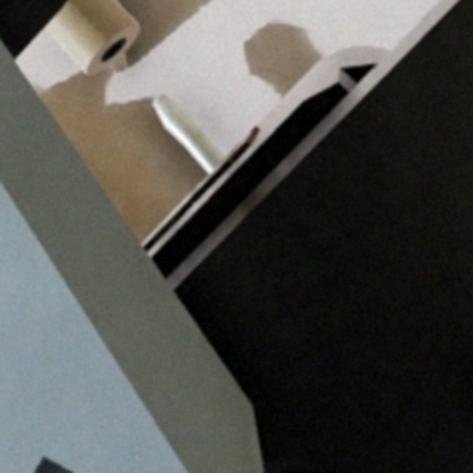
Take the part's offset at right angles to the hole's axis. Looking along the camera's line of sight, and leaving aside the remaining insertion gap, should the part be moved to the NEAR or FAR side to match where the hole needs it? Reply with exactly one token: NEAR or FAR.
NEAR

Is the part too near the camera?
No
